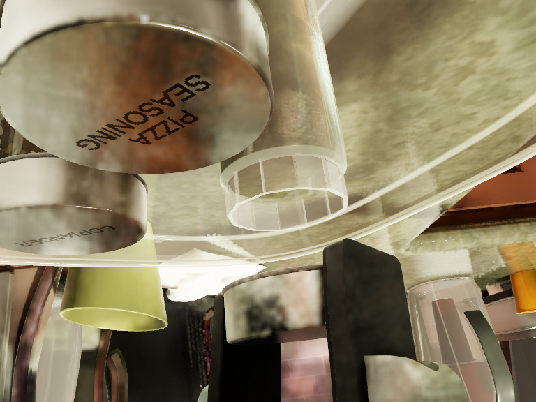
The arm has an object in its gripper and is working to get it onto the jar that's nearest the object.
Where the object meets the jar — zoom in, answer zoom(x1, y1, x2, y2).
zoom(190, 120, 420, 350)
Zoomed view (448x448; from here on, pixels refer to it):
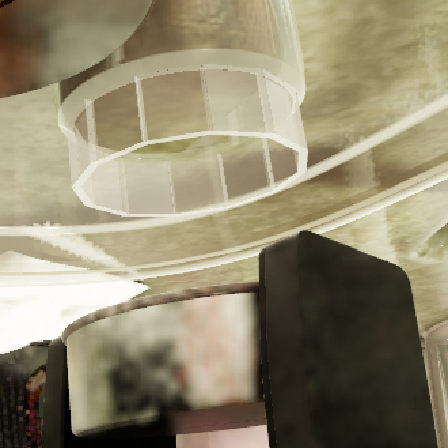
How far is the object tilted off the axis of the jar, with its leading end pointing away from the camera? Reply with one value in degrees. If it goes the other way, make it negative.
1
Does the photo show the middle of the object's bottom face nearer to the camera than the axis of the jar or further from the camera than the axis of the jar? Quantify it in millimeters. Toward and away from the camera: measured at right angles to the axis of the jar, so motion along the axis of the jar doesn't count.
2.1 mm nearer
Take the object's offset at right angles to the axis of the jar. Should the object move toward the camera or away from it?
away
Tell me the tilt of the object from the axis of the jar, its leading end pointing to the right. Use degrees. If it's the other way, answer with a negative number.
1
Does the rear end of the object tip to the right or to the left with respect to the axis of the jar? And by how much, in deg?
1° left
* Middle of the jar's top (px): (191, 179)
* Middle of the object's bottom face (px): (214, 319)
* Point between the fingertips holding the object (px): (205, 294)
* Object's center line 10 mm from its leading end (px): (224, 389)
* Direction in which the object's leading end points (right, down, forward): [-0.10, -0.92, 0.38]
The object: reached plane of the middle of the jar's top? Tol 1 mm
No
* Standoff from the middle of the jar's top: 22.7 mm
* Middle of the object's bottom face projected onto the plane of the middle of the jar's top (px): (194, 174)
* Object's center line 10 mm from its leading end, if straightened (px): (224, 389)
